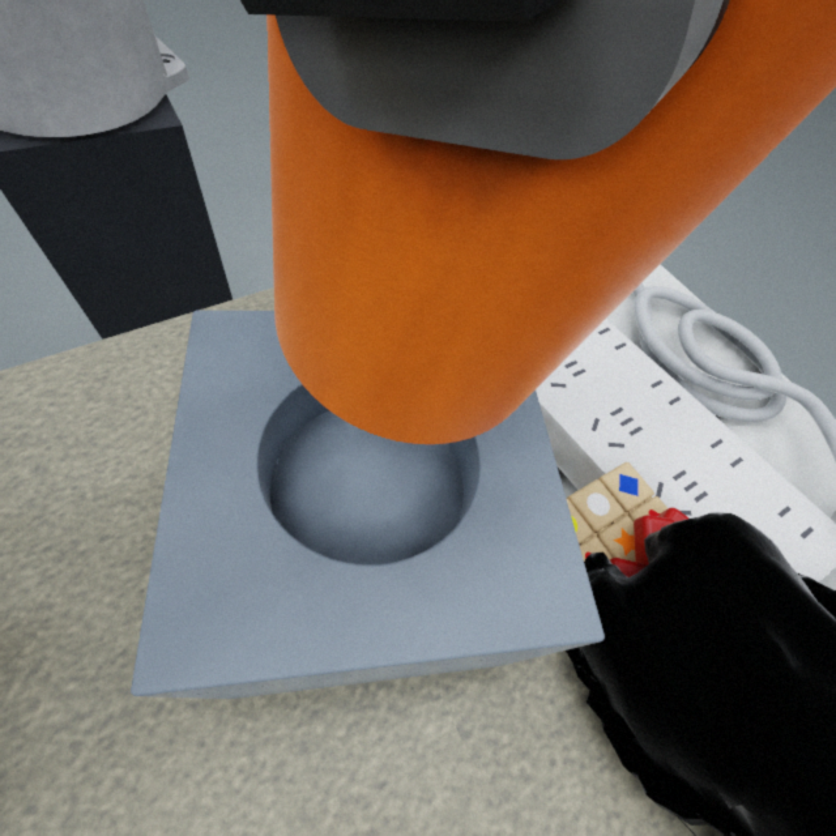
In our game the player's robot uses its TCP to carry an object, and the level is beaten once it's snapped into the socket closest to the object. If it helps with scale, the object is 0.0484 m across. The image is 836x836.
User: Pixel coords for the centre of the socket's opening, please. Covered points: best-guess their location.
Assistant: [372, 452]

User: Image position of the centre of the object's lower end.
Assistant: [413, 321]

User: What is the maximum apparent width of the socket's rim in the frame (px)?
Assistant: 222

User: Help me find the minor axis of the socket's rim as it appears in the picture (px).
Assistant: 198

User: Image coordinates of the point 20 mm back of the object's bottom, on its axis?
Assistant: [446, 240]

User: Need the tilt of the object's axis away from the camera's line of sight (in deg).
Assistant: 39

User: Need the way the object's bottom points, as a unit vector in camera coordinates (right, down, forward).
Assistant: [-0.25, 0.41, 0.88]

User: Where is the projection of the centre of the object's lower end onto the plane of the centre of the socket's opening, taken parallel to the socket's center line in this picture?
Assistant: [396, 425]

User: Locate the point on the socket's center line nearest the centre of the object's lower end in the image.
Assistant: [380, 354]

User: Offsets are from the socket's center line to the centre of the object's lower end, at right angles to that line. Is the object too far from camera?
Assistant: Yes

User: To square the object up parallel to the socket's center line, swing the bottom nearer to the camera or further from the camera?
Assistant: nearer

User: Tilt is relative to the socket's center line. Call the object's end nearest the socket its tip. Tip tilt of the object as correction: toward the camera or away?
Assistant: As correction, the tip should be tilted 5° toward the camera.

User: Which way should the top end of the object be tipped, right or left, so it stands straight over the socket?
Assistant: It should be tipped left.

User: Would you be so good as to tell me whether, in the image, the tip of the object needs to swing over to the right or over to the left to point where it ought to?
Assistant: It needs to swing 8° over to the right.
